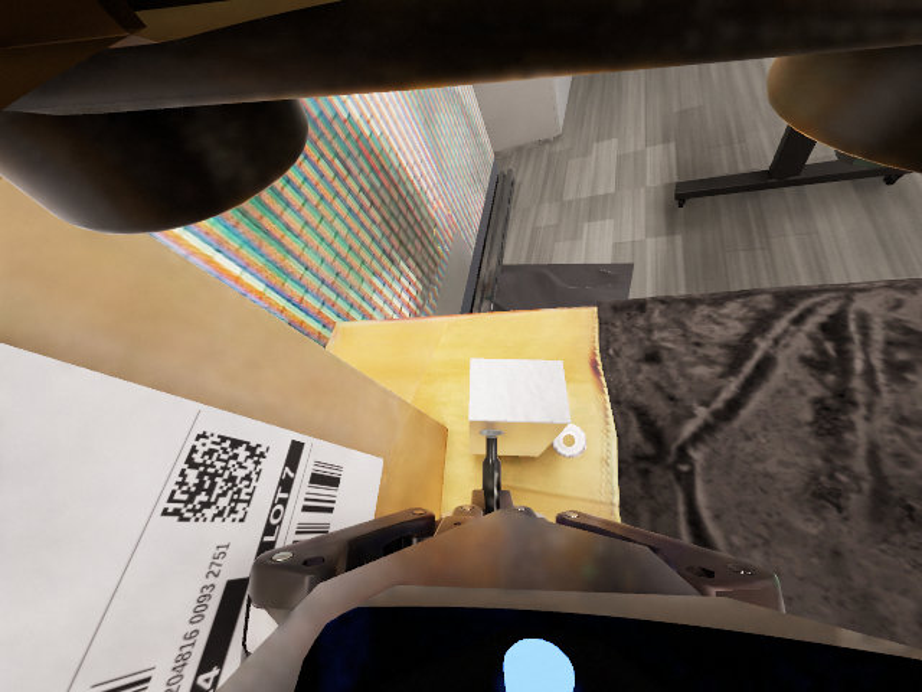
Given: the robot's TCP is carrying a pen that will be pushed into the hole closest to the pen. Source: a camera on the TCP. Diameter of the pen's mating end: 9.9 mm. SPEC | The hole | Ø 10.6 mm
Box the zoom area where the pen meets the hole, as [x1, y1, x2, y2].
[440, 390, 590, 540]
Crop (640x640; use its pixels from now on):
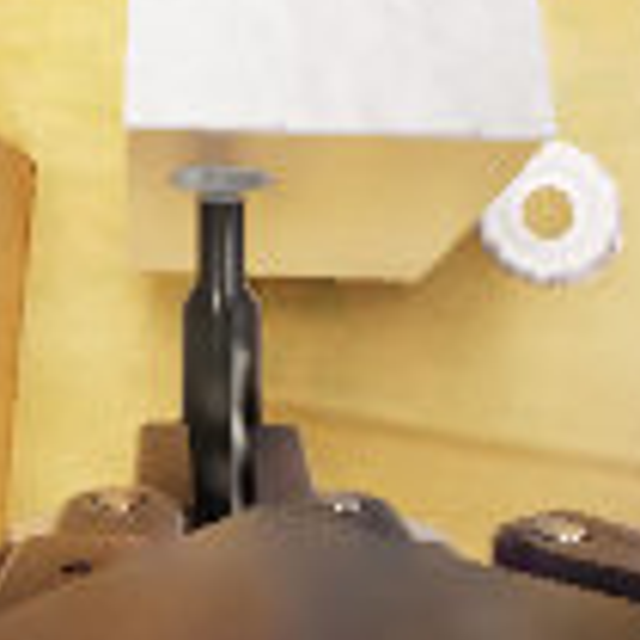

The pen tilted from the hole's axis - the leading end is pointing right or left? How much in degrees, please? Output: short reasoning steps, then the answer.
Leading end at (221, 196)
30 mm back along its center line: (220, 447)
If it were straight, that would be at (223, 467)
The difference has a component of 2.7 px left
At about 8.53 px/mm, that's 2.7 / 8.53 = 0.3 mm
Its rear end leans asin(0.3 / 30) = 1° that way, so its leading end points right
Final answer: right, 1°

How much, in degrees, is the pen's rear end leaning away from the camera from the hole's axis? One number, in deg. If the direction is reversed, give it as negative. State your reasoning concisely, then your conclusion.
If it were straight, the pen would be seen about 76° from end-on
It's seen about 102° from end-on
Its rear end leans 102 - 76 = 26° farther from the camera, so its leading end points closer to the camera
Final answer: +26
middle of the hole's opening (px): (220, 180)
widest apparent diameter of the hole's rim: 86 px
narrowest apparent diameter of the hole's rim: 23 px
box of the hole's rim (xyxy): [178, 168, 264, 191]
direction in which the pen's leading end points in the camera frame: [0.01, -1.00, 0.07]
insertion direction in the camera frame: [0.04, -0.86, 0.50]
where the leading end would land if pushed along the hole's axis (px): (220, 180)
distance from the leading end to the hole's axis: 0.3 mm
